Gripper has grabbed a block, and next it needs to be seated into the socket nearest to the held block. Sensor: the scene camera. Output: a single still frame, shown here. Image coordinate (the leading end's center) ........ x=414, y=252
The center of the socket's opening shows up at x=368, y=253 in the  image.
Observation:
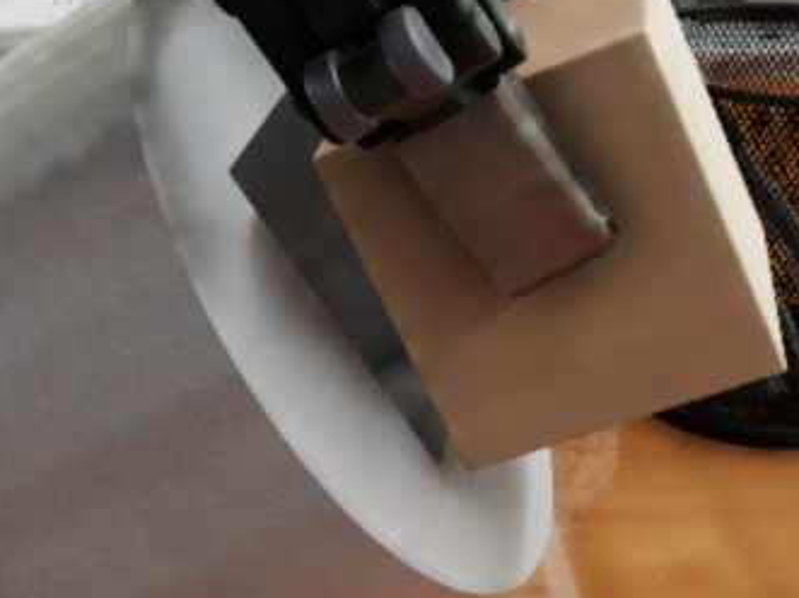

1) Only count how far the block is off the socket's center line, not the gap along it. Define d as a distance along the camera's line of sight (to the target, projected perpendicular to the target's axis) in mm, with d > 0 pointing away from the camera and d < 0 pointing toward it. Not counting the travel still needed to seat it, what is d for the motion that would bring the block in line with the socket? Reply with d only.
3.6
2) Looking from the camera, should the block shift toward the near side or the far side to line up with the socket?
Far side
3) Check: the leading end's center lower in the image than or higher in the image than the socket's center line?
Lower
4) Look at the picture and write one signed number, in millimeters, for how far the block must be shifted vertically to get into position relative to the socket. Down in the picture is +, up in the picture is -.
-4.1 mm
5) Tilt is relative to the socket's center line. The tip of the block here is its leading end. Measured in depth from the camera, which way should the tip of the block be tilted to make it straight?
Away from the camera
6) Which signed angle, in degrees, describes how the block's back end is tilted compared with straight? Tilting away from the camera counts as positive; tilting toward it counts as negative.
+3.1°
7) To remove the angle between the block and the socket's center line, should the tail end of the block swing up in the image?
Yes
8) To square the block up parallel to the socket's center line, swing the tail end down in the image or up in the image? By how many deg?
8.2° up
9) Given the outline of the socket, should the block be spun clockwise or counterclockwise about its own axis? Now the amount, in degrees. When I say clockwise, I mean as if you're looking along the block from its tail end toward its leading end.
0.4° clockwise
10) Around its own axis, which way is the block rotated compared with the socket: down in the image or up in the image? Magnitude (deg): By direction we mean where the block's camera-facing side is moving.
0.4° down
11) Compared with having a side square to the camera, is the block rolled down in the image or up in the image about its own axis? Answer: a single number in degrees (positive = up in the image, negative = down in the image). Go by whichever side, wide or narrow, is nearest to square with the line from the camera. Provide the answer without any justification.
-19.8
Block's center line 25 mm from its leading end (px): x=538, y=206
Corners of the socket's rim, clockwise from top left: x=305, y=63, x=478, y=317, x=439, y=469, x=227, y=171
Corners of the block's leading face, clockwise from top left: x=368, y=54, x=496, y=324, x=467, y=475, x=309, y=159
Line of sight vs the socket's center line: 68.4°
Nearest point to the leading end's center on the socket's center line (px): x=410, y=229
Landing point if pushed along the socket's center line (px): x=372, y=275
